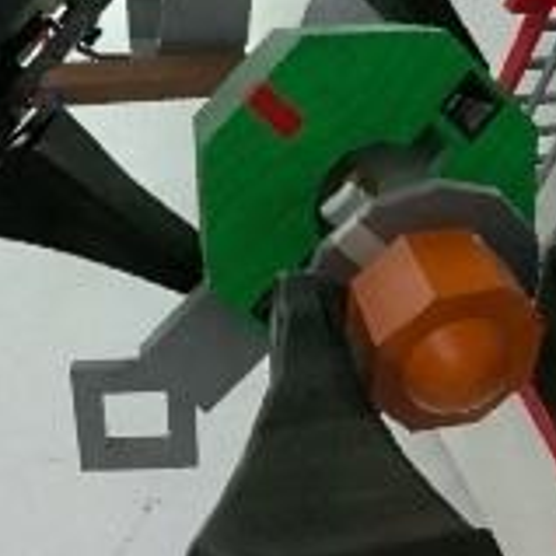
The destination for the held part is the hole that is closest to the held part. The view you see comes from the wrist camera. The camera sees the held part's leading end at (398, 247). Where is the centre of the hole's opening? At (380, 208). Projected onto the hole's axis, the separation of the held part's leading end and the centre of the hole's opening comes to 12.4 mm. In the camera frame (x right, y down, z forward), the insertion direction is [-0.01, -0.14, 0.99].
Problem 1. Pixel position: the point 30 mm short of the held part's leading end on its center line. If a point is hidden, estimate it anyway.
(454, 356)

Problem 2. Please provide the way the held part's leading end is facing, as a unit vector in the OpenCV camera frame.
[-0.03, -0.40, 0.92]

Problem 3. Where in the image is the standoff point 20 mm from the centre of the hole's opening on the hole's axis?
(412, 238)

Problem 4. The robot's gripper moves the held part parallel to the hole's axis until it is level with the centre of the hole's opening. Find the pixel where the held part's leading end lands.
(380, 228)

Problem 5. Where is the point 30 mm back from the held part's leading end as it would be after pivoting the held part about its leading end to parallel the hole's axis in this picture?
(458, 309)

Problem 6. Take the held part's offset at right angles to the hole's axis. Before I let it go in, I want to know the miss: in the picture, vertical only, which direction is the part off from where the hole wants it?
Down

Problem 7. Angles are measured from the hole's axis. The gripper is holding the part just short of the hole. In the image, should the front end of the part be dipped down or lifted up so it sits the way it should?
down

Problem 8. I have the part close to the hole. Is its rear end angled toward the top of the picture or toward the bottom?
Bottom
